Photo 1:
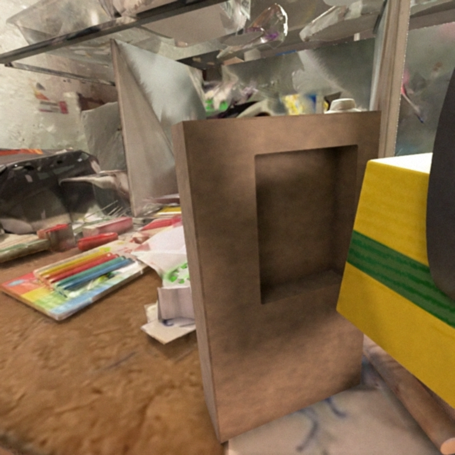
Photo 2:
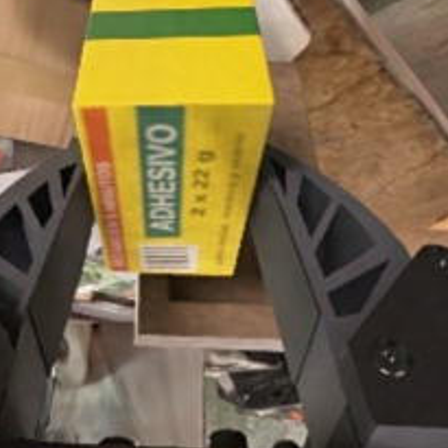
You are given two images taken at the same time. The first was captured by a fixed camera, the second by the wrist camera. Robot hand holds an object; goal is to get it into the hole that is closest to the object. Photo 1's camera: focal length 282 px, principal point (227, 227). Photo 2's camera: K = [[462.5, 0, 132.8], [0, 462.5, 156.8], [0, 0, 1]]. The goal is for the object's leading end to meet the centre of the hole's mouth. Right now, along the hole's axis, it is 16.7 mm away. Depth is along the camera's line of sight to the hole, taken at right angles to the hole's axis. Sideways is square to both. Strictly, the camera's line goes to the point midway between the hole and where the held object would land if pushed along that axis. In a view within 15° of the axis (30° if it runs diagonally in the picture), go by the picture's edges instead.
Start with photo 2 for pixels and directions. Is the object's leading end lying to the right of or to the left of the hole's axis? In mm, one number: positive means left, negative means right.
22
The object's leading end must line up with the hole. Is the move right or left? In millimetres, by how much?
Right, 22 mm
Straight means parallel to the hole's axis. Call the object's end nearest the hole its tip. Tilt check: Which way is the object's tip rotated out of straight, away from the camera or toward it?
The tip is rotated 6.0° toward the camera.
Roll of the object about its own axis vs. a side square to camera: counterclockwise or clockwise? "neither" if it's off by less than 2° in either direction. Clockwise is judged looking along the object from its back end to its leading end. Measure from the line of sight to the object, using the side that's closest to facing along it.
neither
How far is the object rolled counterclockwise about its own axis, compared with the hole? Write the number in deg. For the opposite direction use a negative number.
-1.1
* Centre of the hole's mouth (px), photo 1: (308, 226)
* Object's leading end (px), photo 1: (389, 232)
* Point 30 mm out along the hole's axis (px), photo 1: (370, 251)
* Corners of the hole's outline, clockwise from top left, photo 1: (254, 154), (358, 144), (350, 280), (260, 305)
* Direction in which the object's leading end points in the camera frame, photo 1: [-0.45, -0.38, 0.81]
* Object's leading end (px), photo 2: (169, 204)
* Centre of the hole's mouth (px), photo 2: (221, 229)
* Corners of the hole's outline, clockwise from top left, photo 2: (166, 164), (267, 168), (286, 306), (167, 301)
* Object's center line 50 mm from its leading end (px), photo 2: (168, 106)
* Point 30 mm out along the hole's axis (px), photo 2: (239, 196)
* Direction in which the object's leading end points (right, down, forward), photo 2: [0.07, 0.64, 0.76]
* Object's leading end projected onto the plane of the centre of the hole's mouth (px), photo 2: (165, 222)
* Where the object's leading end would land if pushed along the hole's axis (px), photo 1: (355, 221)
